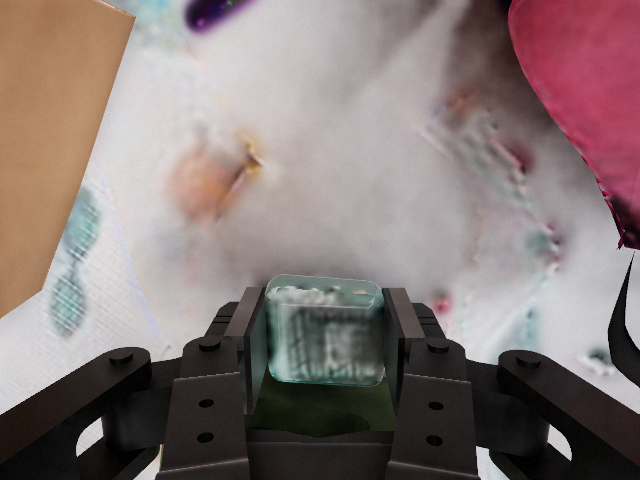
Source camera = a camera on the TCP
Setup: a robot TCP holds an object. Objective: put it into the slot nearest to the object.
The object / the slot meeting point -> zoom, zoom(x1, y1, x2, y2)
zoom(190, 240, 430, 480)
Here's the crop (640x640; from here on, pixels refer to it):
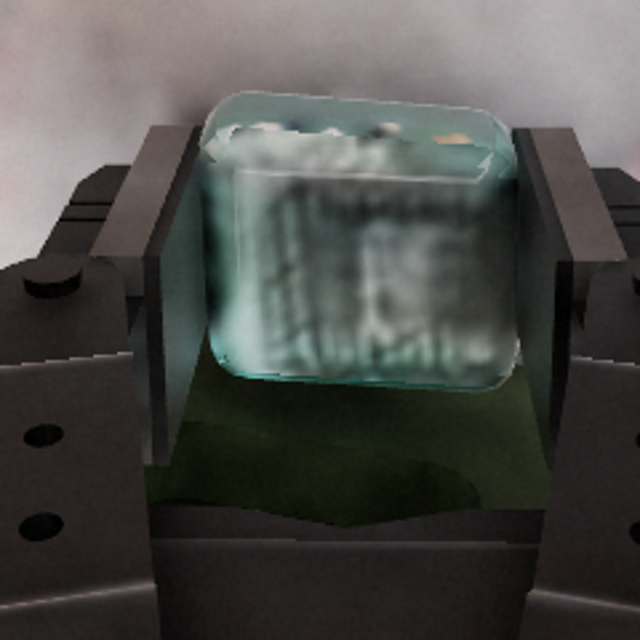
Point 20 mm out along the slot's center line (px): x=344, y=327
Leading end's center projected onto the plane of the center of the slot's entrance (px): x=351, y=411
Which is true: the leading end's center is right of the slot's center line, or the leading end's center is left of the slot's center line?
Right
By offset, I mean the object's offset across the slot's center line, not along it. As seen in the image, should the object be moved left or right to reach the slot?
Left
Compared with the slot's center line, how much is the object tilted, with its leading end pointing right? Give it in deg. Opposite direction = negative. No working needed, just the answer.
+7
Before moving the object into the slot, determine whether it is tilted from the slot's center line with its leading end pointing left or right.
Right
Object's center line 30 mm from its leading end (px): x=376, y=127
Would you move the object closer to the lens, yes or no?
Yes
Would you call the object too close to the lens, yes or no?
No
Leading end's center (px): x=361, y=362
